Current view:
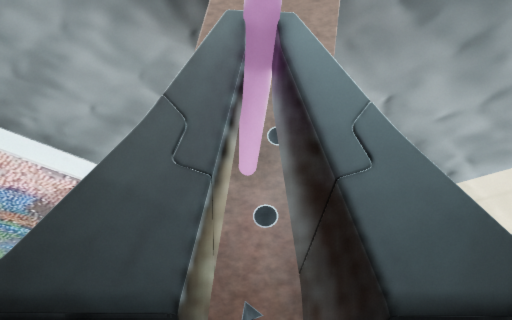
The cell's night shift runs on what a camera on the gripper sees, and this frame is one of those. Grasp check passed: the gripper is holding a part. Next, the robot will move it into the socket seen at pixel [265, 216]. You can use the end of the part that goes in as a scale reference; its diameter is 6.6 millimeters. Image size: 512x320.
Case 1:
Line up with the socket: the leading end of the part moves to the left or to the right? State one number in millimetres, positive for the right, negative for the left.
4.2
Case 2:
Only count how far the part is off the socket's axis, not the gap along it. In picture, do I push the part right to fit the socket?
Yes
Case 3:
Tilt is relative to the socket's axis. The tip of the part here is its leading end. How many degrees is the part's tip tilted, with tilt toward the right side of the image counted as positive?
-6°
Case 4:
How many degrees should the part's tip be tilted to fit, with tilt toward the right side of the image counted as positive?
6°
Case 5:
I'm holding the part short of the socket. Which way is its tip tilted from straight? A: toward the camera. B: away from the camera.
B
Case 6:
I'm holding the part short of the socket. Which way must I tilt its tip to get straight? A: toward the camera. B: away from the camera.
A
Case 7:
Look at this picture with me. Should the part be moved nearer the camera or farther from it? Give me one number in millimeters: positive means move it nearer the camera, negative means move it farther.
+10.3 mm
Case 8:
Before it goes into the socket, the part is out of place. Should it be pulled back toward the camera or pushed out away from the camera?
Pulled back
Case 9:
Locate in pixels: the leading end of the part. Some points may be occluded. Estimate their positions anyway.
[247, 168]
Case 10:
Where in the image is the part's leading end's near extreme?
[248, 176]
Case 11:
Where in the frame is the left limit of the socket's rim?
[254, 217]
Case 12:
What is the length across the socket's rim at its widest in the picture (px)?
23 px
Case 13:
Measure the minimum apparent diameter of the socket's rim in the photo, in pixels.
20 px
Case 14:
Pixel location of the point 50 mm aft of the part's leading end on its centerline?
[257, 60]
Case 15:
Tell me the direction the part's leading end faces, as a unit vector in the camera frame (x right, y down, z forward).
[-0.06, 0.49, 0.87]
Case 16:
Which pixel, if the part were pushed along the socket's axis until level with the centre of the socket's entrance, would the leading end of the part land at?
[249, 188]
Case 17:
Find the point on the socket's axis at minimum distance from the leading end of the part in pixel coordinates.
[264, 197]
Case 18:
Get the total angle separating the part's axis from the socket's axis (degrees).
6°
